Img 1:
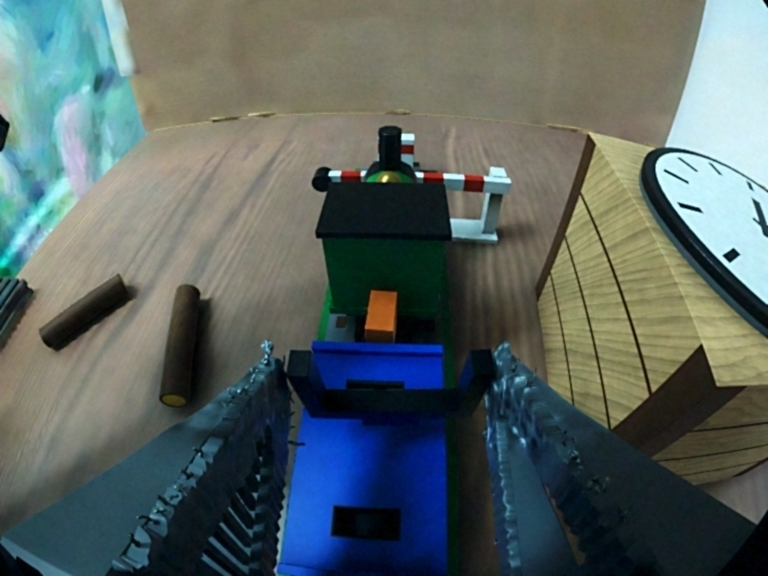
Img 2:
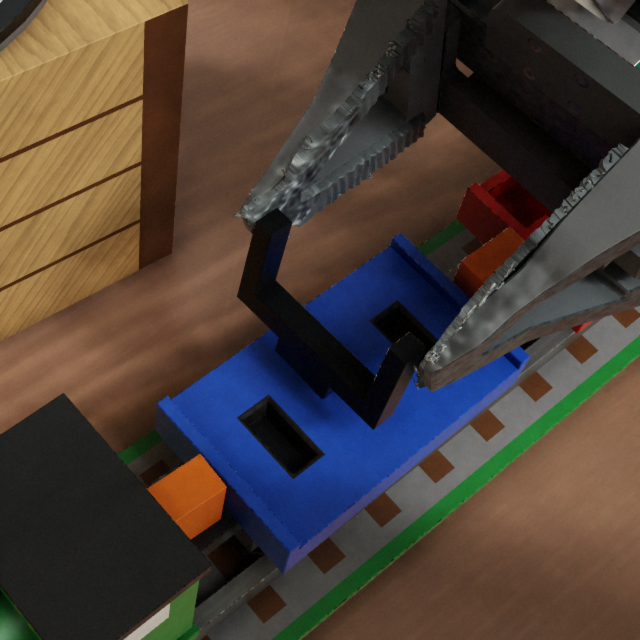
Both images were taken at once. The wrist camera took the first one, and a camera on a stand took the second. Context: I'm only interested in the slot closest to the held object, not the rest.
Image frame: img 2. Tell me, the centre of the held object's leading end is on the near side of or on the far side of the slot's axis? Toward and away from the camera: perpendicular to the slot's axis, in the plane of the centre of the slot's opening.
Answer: far side

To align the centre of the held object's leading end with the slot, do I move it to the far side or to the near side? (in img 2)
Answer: near side

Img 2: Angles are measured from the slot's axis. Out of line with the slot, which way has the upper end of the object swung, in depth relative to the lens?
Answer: Away from the lens

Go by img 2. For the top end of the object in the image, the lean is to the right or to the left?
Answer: right

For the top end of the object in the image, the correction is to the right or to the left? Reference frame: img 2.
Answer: left

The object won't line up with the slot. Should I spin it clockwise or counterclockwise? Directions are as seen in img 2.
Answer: Spin it 2° clockwise.

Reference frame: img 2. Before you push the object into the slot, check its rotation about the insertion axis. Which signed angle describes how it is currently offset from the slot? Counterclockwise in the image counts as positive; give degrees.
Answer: +2°
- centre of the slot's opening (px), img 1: [374, 393]
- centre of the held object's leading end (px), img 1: [391, 417]
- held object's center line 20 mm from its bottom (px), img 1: [391, 396]
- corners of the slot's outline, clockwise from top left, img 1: [348, 381], [401, 383], [401, 405], [346, 403]
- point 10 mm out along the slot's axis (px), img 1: [373, 381]
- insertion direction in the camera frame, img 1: [0.01, 0.68, 0.74]
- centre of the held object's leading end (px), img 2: [307, 371]
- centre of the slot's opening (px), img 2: [280, 436]
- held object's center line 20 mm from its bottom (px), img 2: [321, 332]
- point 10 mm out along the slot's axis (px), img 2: [284, 420]
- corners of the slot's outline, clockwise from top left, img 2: [242, 418], [268, 399], [319, 453], [293, 474]
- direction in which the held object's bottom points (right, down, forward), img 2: [-0.20, 0.55, 0.81]
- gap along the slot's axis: 10.8 mm
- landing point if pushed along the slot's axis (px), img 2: [302, 389]
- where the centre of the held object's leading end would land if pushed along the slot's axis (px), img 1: [391, 427]
